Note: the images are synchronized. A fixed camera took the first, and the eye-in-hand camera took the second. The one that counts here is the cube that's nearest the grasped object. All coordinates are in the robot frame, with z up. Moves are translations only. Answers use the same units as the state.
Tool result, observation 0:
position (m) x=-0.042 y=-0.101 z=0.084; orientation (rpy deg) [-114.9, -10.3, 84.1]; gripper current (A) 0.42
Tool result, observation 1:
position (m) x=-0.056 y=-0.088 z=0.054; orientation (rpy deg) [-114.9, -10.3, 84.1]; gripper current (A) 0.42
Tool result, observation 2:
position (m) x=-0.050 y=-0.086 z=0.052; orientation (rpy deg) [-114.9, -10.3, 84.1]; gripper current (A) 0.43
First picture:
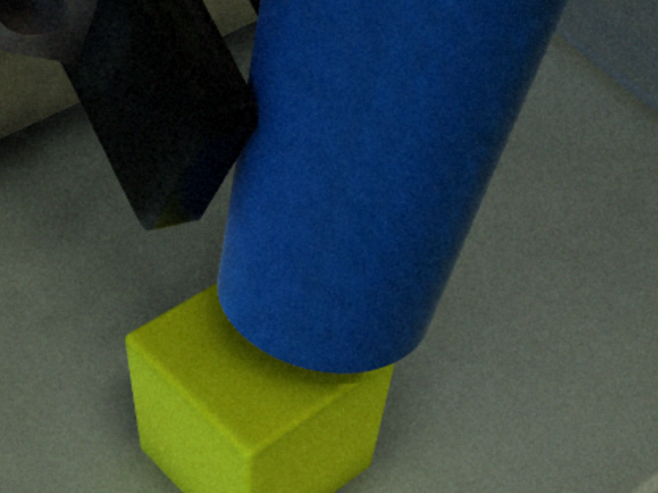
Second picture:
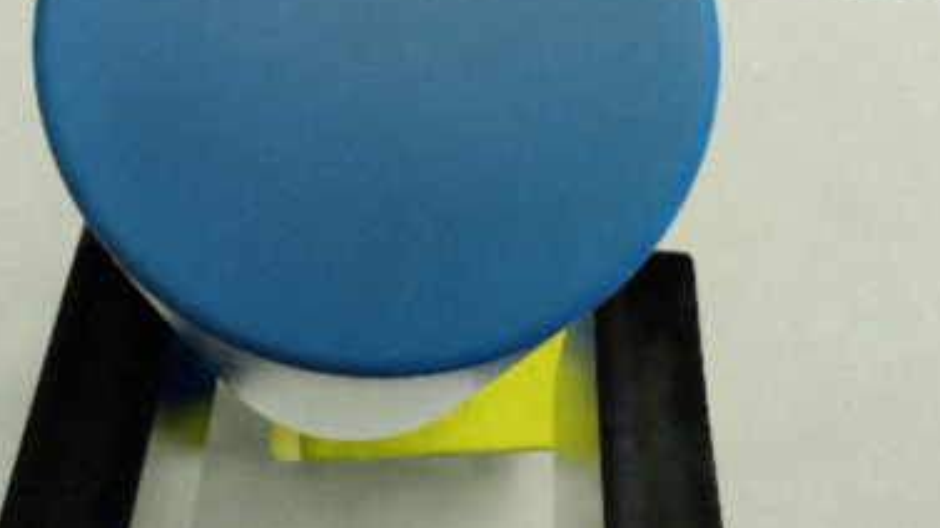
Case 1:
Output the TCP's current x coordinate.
-0.050
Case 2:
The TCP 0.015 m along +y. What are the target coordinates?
x=-0.050 y=-0.071 z=0.052
